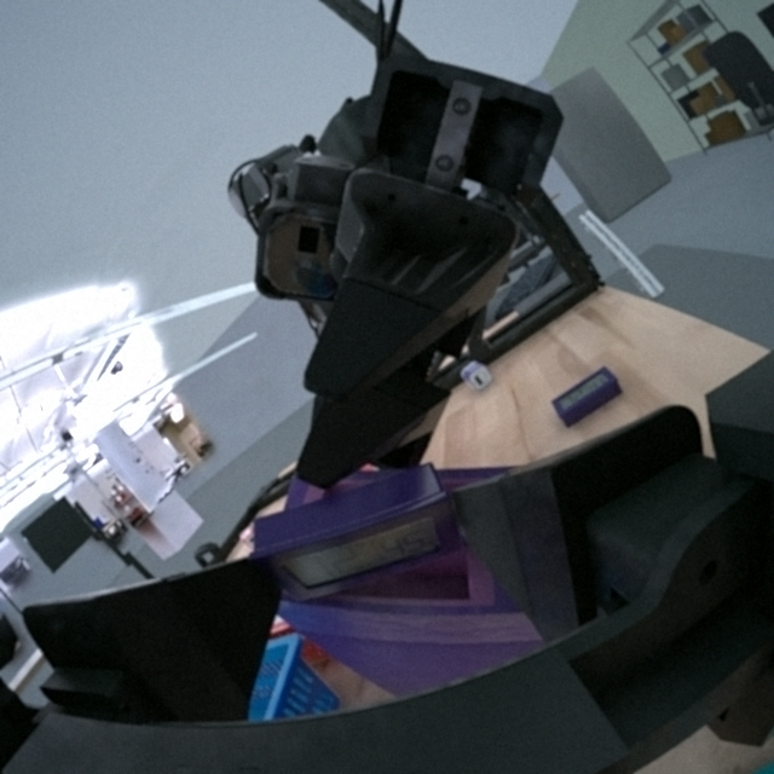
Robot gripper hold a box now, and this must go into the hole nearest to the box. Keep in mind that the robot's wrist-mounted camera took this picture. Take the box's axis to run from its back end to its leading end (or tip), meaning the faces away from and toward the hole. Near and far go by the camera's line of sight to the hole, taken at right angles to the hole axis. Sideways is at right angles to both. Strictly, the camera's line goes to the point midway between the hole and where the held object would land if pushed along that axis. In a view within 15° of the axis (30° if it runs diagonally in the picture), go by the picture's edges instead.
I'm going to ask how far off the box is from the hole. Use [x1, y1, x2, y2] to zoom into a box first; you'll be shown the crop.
[250, 420, 570, 740]
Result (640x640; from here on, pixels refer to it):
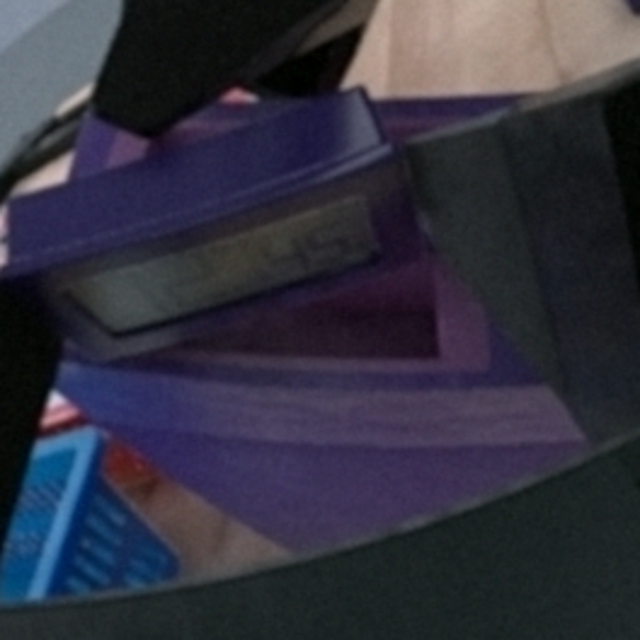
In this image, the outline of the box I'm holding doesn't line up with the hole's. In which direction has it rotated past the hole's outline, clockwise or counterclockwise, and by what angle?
Counterclockwise, 20°.
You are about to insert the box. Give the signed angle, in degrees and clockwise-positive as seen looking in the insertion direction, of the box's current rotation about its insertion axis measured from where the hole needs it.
-20°
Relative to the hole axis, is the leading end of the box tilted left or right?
right
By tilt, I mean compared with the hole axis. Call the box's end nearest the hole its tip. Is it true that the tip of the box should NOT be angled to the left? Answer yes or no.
no
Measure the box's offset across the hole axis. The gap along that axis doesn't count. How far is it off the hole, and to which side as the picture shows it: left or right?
1 mm to the left
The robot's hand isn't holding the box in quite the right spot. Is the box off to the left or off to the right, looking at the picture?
It's off to the left.
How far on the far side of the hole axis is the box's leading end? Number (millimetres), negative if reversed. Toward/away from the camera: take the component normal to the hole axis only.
+3
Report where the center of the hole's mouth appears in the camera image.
(265,308)
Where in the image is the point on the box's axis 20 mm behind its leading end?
(210,225)
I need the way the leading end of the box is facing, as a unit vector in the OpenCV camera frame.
[0.24, 0.75, 0.62]
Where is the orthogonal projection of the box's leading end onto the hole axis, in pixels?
(258,293)
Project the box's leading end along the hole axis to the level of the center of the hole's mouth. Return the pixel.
(254,296)
